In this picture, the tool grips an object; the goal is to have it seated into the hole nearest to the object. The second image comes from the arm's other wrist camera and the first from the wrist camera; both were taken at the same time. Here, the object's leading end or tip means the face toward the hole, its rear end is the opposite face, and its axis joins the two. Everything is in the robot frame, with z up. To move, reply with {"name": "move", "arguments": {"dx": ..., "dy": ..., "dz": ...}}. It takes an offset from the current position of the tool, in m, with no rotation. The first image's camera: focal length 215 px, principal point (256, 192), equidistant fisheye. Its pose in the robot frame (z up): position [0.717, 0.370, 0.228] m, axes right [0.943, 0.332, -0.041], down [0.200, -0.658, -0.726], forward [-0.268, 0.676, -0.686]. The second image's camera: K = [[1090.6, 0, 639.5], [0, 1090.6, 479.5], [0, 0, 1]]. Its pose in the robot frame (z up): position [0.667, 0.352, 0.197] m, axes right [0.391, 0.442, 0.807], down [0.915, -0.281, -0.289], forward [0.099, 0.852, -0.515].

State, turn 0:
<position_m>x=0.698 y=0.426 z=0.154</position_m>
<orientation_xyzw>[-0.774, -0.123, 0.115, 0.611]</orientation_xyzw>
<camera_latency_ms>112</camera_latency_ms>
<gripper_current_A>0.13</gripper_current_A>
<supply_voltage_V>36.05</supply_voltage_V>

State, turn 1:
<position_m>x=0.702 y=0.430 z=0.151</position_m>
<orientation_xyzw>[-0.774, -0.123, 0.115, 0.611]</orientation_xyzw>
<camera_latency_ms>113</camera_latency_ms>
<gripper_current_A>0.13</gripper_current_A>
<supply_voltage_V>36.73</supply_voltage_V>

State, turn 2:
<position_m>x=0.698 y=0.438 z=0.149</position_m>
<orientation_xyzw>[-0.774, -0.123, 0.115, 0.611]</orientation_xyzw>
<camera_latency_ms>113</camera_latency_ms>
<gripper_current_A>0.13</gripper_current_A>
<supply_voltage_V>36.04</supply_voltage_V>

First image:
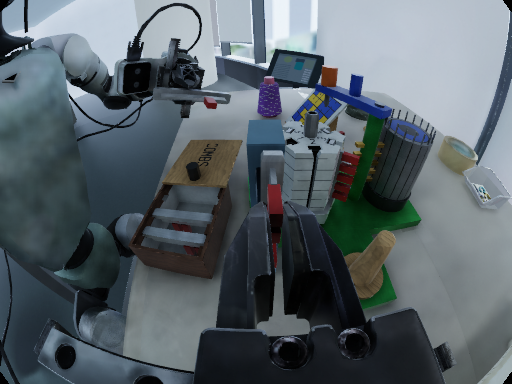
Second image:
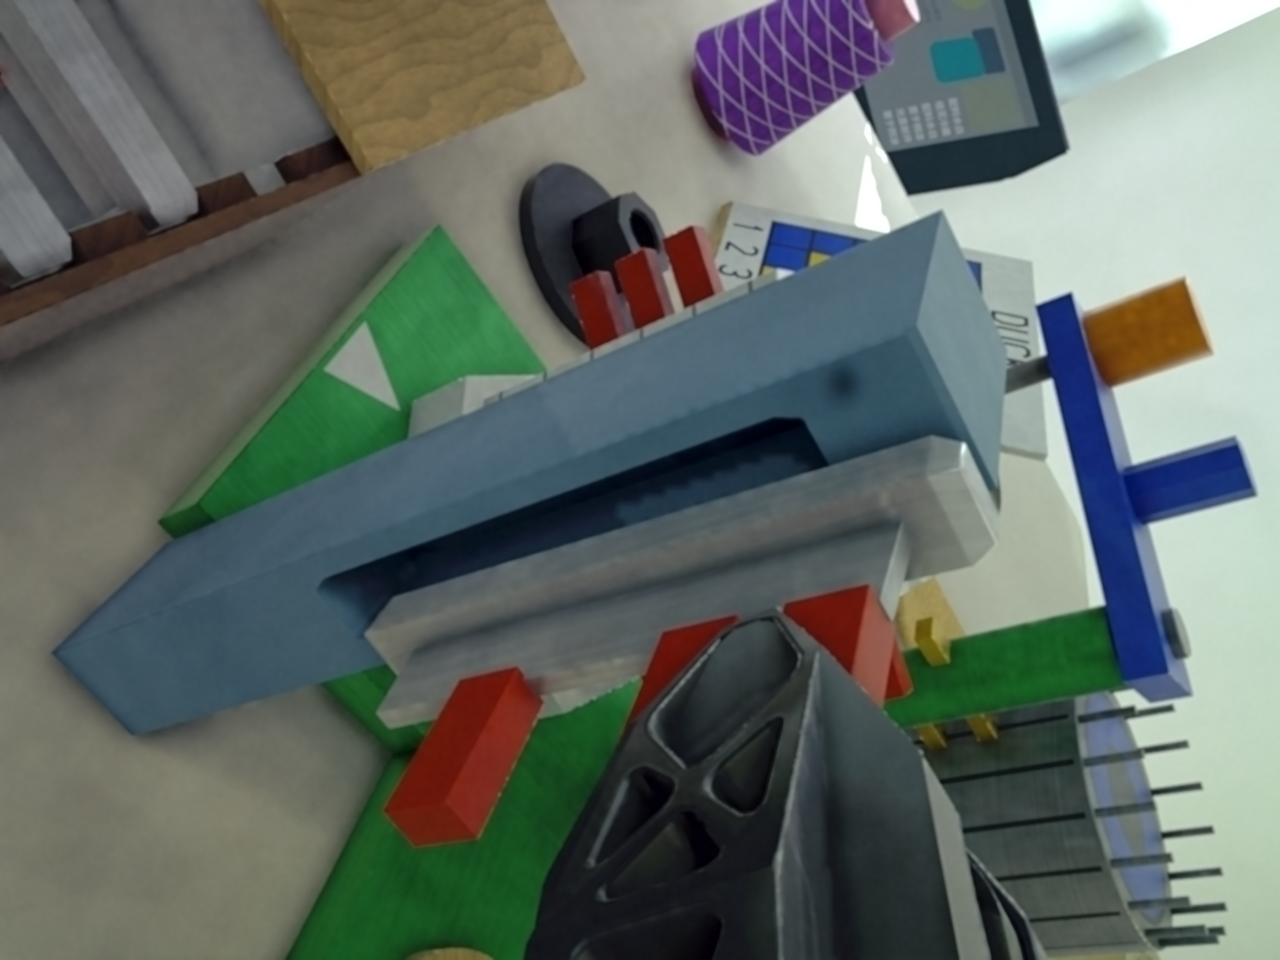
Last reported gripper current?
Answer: 0.13 A

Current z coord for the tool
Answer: 0.149

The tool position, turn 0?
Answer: x=0.698 y=0.426 z=0.154

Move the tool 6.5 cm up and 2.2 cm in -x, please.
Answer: {"name": "move", "arguments": {"dx": -0.022, "dy": 0.000, "dz": 0.065}}

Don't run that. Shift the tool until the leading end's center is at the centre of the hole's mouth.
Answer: {"name": "move", "arguments": {"dx": -0.005, "dy": 0.007, "dz": -0.018}}
